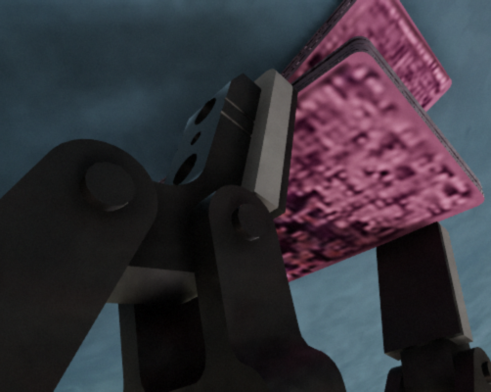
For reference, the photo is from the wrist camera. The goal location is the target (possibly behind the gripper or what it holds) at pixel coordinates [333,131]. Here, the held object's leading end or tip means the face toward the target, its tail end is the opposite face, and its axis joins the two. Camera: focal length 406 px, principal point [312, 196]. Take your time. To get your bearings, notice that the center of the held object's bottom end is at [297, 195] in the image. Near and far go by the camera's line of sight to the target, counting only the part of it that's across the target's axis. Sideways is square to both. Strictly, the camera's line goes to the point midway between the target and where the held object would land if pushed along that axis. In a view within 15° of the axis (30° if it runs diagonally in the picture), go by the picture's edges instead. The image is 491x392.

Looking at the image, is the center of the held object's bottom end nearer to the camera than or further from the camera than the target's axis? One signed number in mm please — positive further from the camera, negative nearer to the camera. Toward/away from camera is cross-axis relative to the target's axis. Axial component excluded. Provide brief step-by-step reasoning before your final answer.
Leading end at [297, 195], target at [333, 131]
Gap along the axis ≈ 29.0 mm
Pushed straight on, it lands at [264, 144]
Its miss has a component of 32.1 px nearer to the camera
Scale that way ≈ 2.14 px/mm
Offset = 32.1 / 2.14 = 15.0 mm
Answer: -15.0
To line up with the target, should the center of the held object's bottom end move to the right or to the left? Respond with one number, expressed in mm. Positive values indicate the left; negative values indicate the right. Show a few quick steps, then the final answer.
Leading end at [297, 195], target at [333, 131]
Gap along the axis ≈ 29.0 mm
Pushed straight on, it lands at [264, 144]
Its miss has a component of 62.5 px to the left
Scale that way ≈ 2.78 px/mm
Offset = 62.5 / 2.78 = 22.5 mm
Answer: -22.5
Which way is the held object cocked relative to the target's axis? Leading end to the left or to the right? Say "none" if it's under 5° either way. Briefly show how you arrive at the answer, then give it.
Leading end at [297, 195]
10 mm back along its center line: [294, 221]
If it were straight, that would be at [310, 216]
The difference has a component of 15.7 px to the left
At about 3.49 px/mm, that's 15.7 / 3.49 = 4.5 mm
Its tail end leans asin(4.5 / 10) = 27° that way, so its leading end points to the right
Answer: Right
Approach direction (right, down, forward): [-0.41, -0.61, 0.67]
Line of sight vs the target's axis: 42°
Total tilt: 28°
